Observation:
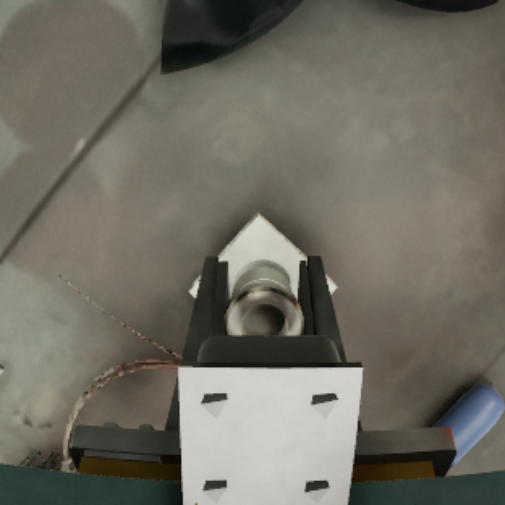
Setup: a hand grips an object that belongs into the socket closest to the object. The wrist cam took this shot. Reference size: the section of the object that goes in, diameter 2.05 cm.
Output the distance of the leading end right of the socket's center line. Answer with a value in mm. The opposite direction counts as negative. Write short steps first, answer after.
Leading end at [262, 296], socket at [262, 288]
Gap along the axis ≈ 30.0 mm
Pushed straight in, it lands at [261, 280]
Its miss has a component of 1.5 px left
Scale that way ≈ 2.53 px/mm
Offset = 1.5 / 2.53 = 0.6 mm
=> -0.6

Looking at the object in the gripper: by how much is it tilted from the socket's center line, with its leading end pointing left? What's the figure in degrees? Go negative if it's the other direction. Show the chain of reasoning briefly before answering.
Leading end at [262, 296]
30 mm back along its center line: [264, 315]
If it were straight, that would be at [263, 318]
The difference has a component of 0.5 px right
At about 3.44 px/mm, that's 0.5 / 3.44 = 0.1 mm
Its rear end leans asin(0.1 / 30) = 0° that way
=> 0

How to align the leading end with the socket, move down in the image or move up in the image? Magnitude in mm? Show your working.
Leading end at [262, 296], socket at [262, 288]
Gap along the axis ≈ 30.0 mm
Pushed straight in, it lands at [261, 280]
Its miss has a component of 8.4 px up in the image
Scale that way ≈ 2.48 px/mm
Offset = 8.4 / 2.48 = 3.4 mm
=> down, 3.4 mm
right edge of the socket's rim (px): [292, 288]
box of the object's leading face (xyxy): [232, 267, 291, 325]
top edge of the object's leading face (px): [262, 266]
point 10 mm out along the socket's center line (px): [262, 293]
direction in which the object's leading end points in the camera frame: [0.09, -0.03, 1.00]
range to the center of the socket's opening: 22.4 cm
